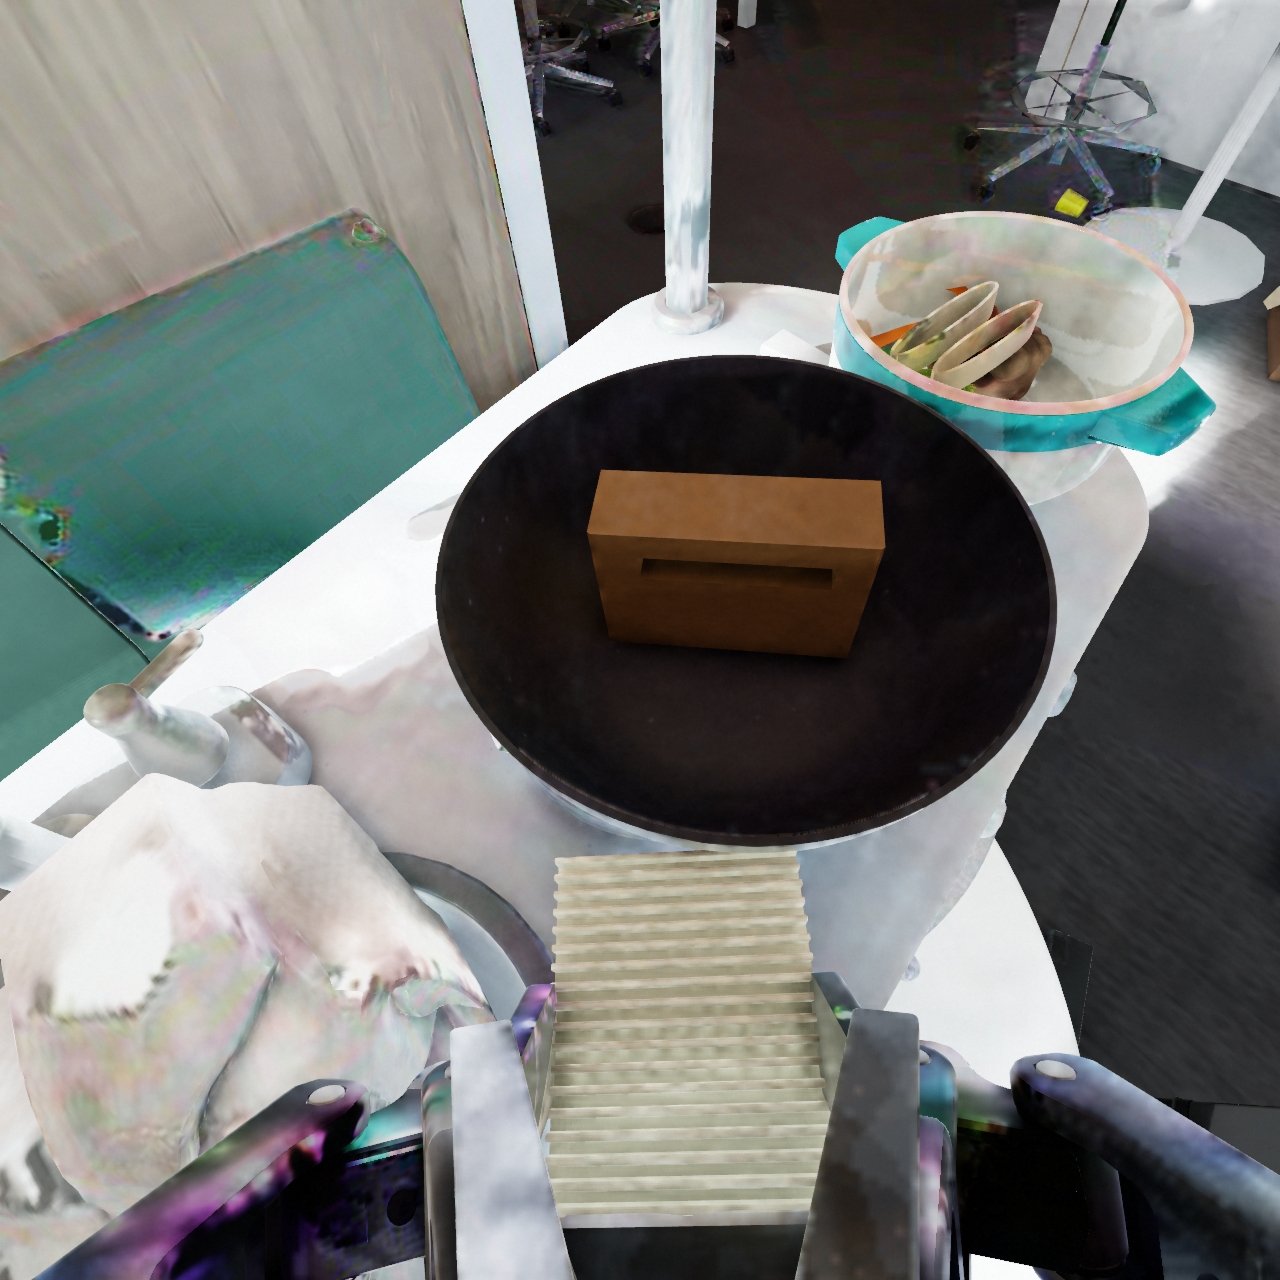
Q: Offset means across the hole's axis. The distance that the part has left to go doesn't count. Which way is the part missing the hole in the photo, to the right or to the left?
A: It's missing it to the left.
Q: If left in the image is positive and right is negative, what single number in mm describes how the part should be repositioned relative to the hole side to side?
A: -9.0 mm
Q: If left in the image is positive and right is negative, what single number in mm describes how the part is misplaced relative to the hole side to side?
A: +9.0 mm
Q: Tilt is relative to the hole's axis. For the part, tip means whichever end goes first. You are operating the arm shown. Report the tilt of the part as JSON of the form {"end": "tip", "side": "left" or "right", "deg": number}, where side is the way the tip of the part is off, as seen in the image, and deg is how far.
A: {"end": "tip", "side": "left", "deg": 9.3}
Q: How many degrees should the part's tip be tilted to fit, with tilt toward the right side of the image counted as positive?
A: 9.3°
